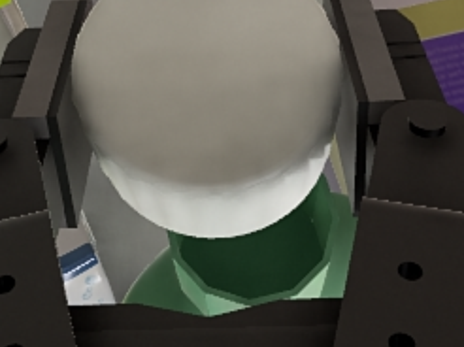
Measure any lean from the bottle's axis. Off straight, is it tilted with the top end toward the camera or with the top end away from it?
Top toward
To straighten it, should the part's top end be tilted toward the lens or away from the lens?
Away from the lens, 7 degrees.
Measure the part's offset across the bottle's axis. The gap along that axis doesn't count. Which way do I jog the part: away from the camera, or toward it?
toward
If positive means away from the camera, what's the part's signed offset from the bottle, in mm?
+6.9 mm
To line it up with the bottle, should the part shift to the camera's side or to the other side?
the camera's side
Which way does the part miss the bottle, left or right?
left
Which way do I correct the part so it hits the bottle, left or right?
right
